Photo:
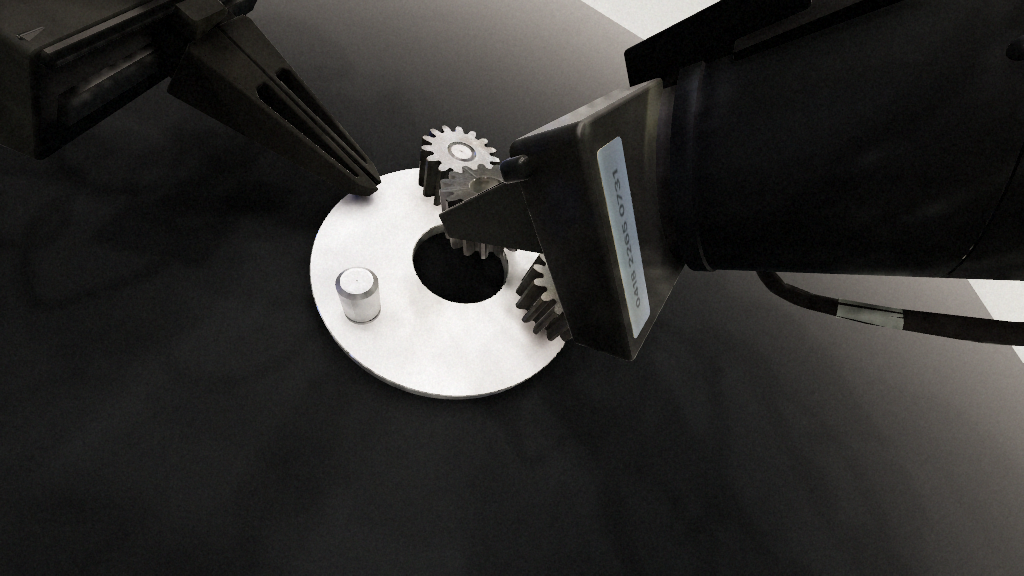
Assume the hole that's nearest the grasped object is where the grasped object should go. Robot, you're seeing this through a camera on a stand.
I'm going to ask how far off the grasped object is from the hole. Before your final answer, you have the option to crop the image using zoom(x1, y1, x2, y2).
zoom(340, 150, 570, 380)
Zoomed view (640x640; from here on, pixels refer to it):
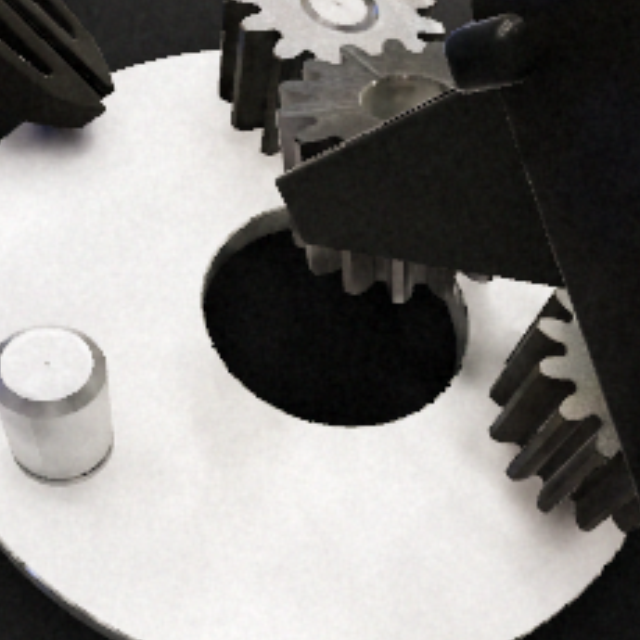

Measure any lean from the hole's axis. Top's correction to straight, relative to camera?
8.9° toward the camera.

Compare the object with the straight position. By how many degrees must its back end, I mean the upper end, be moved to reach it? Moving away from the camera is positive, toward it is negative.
-8.9°

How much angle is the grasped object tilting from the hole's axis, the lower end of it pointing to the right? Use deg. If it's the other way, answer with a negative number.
+16.9

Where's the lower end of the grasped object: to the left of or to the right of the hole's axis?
Right

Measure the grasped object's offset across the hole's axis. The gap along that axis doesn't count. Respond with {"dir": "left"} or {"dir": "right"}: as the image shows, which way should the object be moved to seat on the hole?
{"dir": "left"}

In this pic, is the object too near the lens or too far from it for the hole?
Too far

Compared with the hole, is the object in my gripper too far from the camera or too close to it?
It's too far from the camera.
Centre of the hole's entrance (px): (341, 307)
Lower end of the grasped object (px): (407, 227)
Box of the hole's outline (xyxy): [202, 203, 467, 426]
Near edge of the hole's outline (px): (299, 418)
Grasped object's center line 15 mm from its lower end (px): (407, 157)
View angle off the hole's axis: 35.4°
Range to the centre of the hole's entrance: 16.2 cm
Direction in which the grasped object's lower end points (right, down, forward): [-0.06, 0.67, 0.74]
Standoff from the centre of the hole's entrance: 12.7 mm
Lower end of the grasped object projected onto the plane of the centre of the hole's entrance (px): (392, 267)
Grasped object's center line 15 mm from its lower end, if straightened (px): (429, 172)
